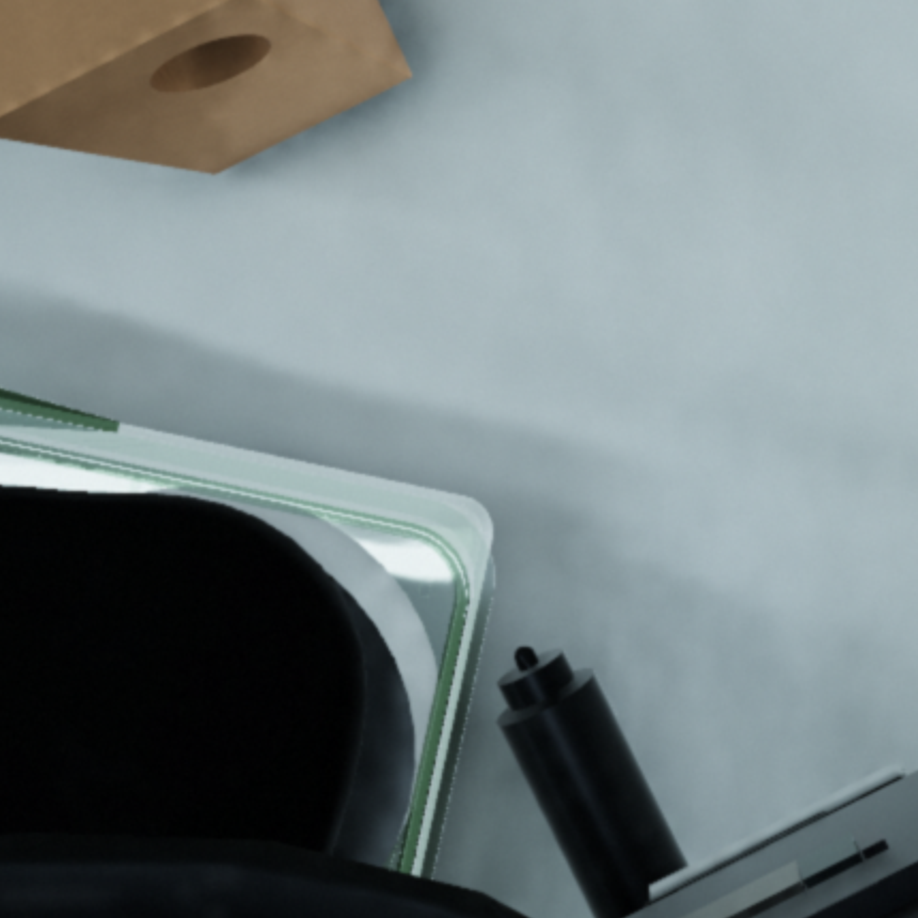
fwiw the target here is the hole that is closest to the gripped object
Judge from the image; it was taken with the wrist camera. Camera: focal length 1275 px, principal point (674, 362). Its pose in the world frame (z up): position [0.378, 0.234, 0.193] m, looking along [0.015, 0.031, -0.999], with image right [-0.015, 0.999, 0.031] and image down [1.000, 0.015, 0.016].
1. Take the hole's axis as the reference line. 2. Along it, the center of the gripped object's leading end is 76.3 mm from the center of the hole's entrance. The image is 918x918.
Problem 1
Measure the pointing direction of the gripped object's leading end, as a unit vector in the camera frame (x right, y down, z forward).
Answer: [-0.44, -0.90, -0.02]
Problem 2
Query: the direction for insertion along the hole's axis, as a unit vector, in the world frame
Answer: [-0.90, -0.43, 0.00]
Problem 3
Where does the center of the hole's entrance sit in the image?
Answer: (211, 64)
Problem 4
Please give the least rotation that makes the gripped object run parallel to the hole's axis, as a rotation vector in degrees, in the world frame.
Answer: [0, 0, -1]
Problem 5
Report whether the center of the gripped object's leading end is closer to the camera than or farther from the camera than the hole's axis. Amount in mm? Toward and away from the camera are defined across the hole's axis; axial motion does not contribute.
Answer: farther, 5 mm
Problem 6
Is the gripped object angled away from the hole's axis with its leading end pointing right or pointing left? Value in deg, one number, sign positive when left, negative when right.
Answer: 1
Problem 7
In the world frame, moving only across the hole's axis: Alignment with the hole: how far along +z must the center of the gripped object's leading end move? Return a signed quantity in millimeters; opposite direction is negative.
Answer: 6
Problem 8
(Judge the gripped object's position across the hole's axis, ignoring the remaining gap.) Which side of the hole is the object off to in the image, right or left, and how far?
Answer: Right, 4 mm
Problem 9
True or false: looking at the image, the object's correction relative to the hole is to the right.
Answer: False
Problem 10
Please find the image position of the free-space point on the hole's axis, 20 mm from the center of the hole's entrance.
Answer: (286, 224)
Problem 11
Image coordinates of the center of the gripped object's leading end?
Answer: (520, 646)
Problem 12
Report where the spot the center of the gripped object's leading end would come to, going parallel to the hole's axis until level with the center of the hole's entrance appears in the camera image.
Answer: (250, 65)
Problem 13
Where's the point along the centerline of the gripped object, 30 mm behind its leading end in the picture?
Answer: (629, 868)
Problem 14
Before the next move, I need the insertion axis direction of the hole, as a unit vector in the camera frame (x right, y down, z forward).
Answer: [-0.42, -0.91, -0.03]
